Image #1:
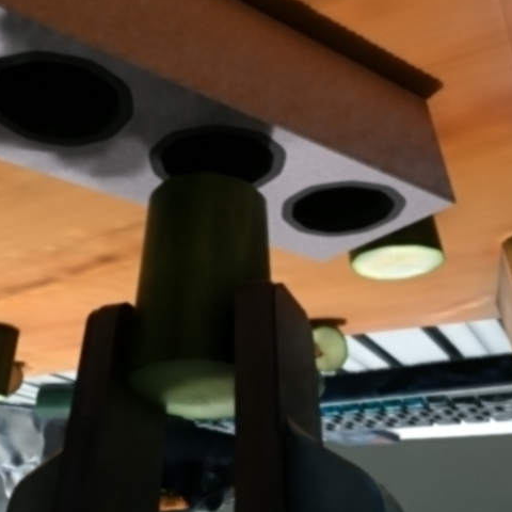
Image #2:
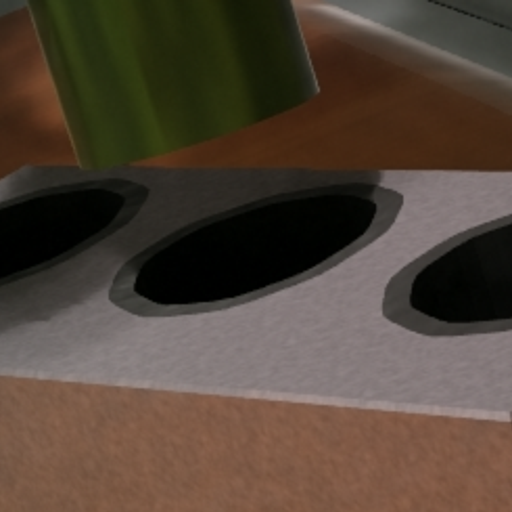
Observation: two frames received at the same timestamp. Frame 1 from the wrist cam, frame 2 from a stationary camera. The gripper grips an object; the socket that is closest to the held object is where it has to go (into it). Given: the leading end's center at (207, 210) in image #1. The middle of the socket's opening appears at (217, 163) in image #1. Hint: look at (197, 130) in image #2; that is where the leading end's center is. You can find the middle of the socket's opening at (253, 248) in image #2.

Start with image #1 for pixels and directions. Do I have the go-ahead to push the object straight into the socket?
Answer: No. Swing the object's tail end 10° to the far side, pivoting on its leading end. Move the object 2 mm right and 2 mm to the far side. Then guide it straight in.
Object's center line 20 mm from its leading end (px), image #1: (204, 289)
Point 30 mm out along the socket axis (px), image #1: (218, 282)
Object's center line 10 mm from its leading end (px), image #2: (170, 41)
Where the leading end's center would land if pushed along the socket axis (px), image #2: (236, 246)
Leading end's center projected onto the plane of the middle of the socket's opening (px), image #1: (207, 159)
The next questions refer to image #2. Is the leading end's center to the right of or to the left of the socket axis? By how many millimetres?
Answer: Left, 2 mm
